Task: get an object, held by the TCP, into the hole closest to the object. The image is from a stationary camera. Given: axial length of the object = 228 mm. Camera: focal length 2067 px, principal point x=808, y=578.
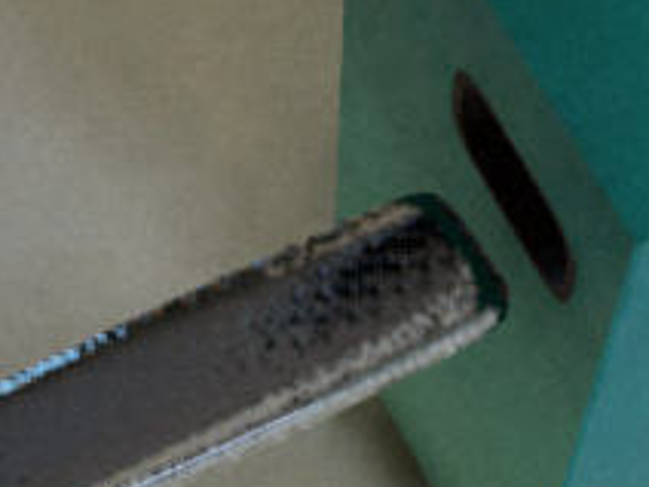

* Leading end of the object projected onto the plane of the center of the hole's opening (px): x=529, y=230
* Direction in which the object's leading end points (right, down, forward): [0.79, -0.47, 0.41]
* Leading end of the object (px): x=480, y=249
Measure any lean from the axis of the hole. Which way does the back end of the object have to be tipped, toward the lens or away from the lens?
Away from the lens
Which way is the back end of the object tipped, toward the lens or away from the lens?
Toward the lens
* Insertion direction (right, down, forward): [0.83, -0.42, 0.37]
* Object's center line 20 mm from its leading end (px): x=278, y=344
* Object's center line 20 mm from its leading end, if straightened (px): x=270, y=333
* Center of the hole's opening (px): x=512, y=187
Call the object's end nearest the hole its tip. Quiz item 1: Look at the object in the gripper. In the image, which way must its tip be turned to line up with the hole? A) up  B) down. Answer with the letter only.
B
